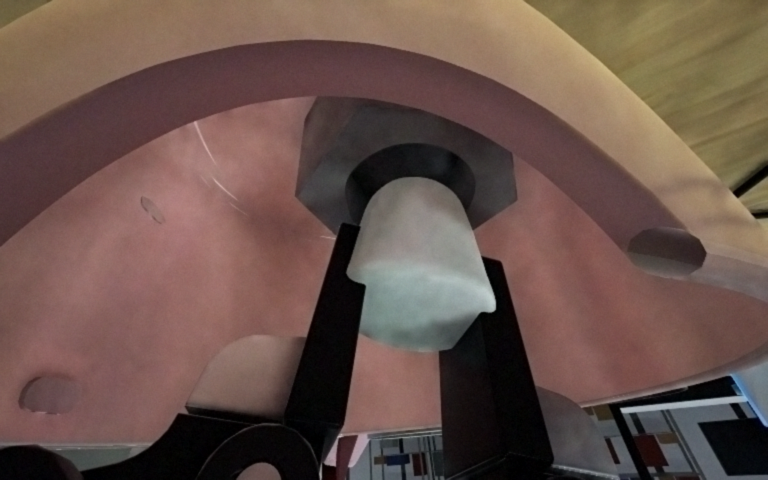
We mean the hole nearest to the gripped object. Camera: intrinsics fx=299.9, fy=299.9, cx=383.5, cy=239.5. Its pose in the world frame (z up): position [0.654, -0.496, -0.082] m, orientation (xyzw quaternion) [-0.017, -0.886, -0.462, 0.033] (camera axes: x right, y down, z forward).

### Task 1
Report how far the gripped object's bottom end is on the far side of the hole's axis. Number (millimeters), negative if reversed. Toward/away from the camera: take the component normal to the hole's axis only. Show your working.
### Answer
Leading end at x=414, y=223, hole at x=411, y=199
Gap along the axis ≈ 5.4 mm
Pushed straight in, it lands at x=412, y=207
Its miss has a component of 7.3 px away from the camera
Scale that way ≈ 2.48 px/mm
Offset = 7.3 / 2.48 = 2.9 mm
Answer: 2.9
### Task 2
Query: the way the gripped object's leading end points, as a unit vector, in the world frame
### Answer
[-0.16, 0.25, -0.96]
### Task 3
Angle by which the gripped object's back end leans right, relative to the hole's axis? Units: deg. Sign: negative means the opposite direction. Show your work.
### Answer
Leading end at x=414, y=223
20 mm back along its center line: x=414, y=281
If it were straight, that would be at x=426, y=293
The difference has a component of 10.0 px left
At about 4.67 px/mm, that's 10.0 / 4.67 = 2.1 mm
Its back end leans asin(2.1 / 20) = 6° that way, so its leading end points right
Answer: -6
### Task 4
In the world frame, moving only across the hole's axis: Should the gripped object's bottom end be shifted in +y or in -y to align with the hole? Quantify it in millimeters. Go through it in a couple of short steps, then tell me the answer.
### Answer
Move right ≈ 0.2 mm, along [-0.98, -0.19, 0.00]
Move away from the camera ≈ -2.9 mm, along [-0.19, 0.98, 0.00]
y: 0.2 × -0.19 + -2.9 × 0.98 = -2.9 mm
Answer: -y, 2.9 mm
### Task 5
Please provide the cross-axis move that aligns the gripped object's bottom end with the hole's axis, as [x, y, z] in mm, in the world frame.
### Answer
[0.3, -2.9, 0.0]
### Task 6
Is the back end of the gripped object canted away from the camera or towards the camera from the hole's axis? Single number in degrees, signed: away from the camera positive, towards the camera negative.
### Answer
-16
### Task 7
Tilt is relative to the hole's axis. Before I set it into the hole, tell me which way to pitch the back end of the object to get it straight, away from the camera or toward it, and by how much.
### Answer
Away from the camera by 16°
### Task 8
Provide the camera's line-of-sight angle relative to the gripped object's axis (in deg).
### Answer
37 degrees
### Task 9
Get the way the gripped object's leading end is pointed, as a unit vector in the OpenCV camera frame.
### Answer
[0.08, -0.65, 0.76]
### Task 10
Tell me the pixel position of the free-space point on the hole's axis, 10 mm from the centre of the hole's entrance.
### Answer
x=416, y=230
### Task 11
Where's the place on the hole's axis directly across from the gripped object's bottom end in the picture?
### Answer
x=414, y=215
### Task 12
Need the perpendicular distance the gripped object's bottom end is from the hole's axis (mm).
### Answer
2.9 mm
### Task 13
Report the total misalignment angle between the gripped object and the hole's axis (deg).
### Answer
17 degrees
